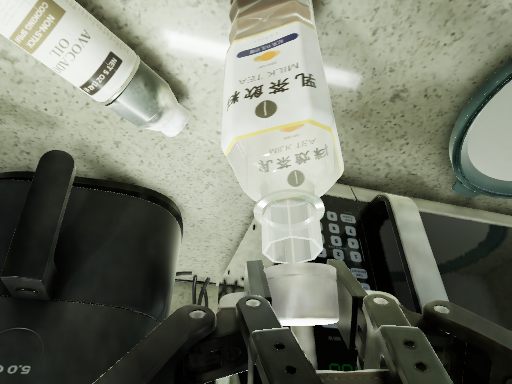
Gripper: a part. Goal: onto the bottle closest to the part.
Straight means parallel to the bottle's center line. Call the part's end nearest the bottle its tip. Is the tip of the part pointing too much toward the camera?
Yes
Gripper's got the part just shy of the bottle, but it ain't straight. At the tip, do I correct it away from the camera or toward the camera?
Away
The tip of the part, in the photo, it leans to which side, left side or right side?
right
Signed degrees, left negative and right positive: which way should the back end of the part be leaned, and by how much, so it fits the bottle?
+2°
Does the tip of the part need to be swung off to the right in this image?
No.
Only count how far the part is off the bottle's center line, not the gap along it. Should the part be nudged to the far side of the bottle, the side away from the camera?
No
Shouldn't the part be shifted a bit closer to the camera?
Yes
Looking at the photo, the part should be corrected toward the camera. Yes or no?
Yes
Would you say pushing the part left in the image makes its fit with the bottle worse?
No
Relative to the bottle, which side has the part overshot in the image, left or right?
Right
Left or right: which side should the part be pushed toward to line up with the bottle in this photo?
left
